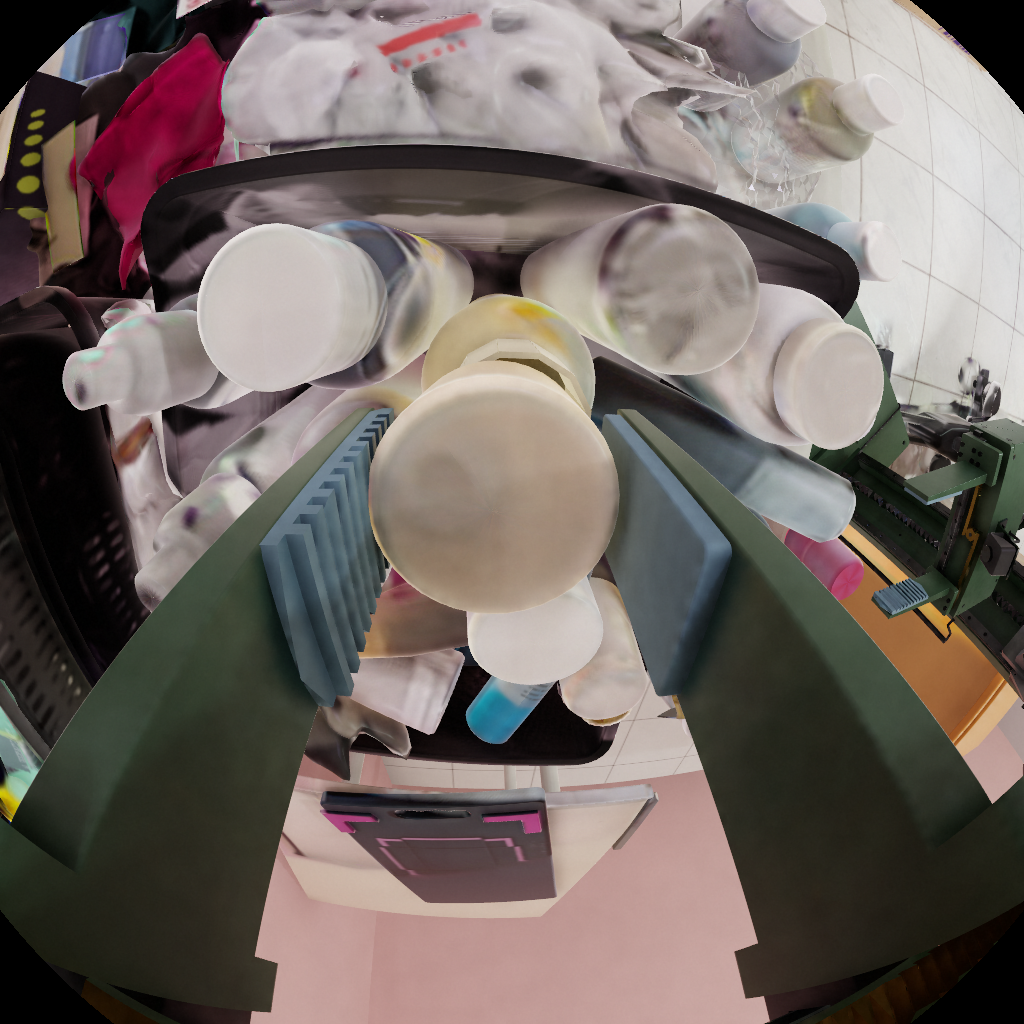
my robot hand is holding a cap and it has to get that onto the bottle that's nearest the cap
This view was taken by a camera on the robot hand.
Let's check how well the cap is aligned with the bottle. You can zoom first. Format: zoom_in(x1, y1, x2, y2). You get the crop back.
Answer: zoom_in(290, 230, 670, 610)
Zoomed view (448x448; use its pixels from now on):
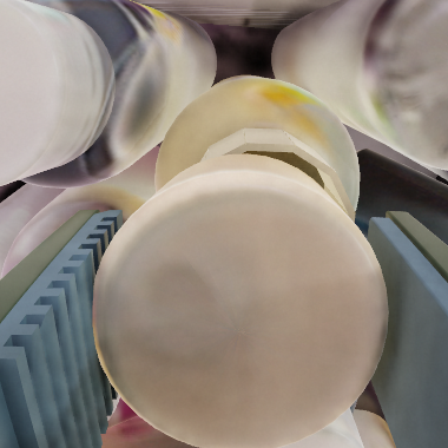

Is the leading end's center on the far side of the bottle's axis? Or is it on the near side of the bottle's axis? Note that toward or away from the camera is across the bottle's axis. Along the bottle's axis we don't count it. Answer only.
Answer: far side

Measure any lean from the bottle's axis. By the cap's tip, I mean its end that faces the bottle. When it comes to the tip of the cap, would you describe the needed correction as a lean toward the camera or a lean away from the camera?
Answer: Toward

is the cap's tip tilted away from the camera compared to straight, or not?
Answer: yes

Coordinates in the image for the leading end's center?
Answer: (242, 263)

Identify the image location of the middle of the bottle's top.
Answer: (266, 232)

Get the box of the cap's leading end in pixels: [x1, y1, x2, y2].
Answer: [134, 154, 350, 361]

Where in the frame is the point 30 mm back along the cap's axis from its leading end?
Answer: (243, 325)

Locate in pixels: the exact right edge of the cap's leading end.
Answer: (350, 253)

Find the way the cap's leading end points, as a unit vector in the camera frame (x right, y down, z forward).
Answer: [-0.04, -0.39, 0.92]

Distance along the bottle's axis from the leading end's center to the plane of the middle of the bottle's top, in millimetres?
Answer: 4.3 mm

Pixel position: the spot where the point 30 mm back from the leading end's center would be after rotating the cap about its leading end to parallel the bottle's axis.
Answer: (245, 343)
